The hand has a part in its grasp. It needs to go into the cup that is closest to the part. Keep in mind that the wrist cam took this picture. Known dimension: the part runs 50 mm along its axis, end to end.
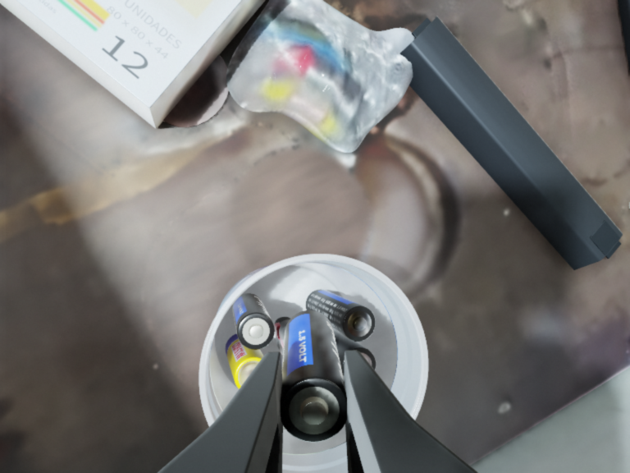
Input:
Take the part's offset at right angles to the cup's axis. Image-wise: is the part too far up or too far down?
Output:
Too far up
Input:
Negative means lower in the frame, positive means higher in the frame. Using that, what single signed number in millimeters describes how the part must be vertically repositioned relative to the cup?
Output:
-19 mm
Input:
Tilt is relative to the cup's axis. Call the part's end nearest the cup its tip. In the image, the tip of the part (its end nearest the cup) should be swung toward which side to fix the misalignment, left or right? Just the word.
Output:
left
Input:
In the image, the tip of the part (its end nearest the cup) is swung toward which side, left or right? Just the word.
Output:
right
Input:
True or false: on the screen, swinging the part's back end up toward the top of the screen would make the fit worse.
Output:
False
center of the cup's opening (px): (319, 371)
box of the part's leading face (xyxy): [284, 309, 333, 356]
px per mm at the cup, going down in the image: 2.9
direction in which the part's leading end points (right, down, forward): [-0.03, -0.14, 0.99]
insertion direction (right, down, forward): [-0.23, -0.02, 0.97]
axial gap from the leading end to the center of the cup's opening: 28 mm
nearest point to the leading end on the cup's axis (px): (342, 396)
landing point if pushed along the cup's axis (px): (291, 317)
